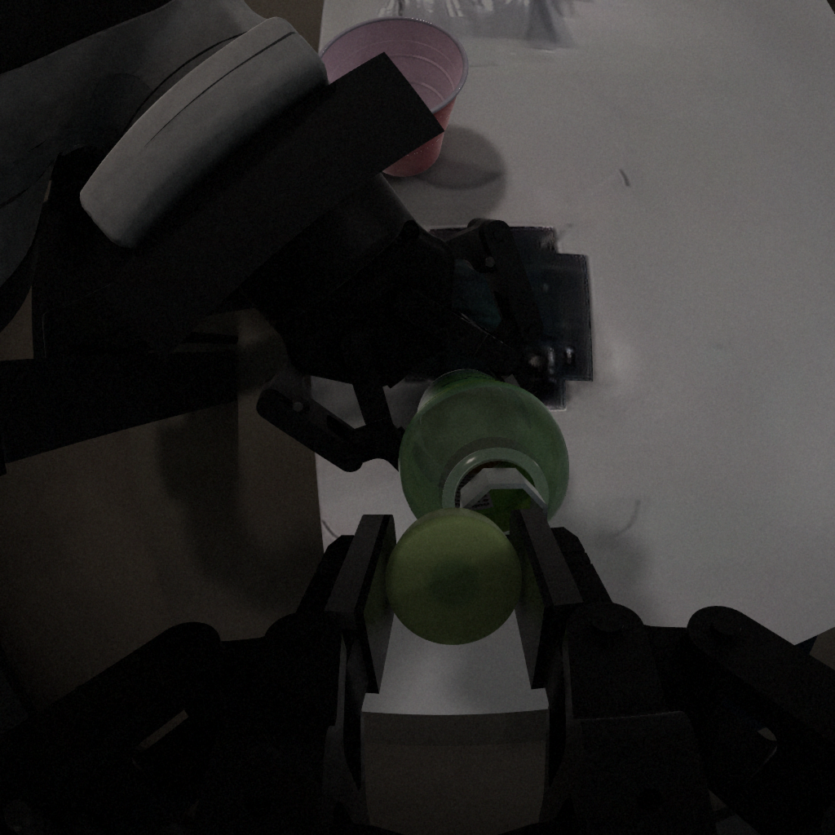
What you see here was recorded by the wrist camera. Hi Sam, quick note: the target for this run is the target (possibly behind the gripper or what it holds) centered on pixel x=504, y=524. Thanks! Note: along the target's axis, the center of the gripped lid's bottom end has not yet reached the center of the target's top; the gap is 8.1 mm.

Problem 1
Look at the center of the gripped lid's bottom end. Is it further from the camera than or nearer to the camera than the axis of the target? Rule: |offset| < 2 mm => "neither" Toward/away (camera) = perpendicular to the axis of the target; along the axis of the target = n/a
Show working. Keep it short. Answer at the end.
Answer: Leading end at (453, 565), target at (504, 524)
Gap along the axis ≈ 8.1 mm
Pushed straight on, it lands at (452, 551)
Its miss has a component of 16.4 px further from the camera
Scale that way ≈ 3.42 px/mm
Offset = 16.4 / 3.42 = 4.8 mm
Final answer: further
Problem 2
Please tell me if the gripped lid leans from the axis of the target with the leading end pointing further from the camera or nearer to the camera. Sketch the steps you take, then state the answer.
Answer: Leading end at (453, 565)
10 mm back along its center line: (453, 575)
If it were straight, that would be at (454, 587)
The difference has a component of 10.9 px nearer to the camera
At about 3.78 px/mm, that's 10.9 / 3.78 = 2.9 mm
Its back end leans asin(2.9 / 10) = 17° that way, so its leading end points further from the camera
Final answer: further
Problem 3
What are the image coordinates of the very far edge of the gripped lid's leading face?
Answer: (464, 619)
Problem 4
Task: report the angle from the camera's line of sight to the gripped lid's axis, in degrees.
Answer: 12 deg
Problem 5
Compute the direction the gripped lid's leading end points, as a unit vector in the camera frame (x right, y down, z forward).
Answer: [0.08, 0.15, 0.99]
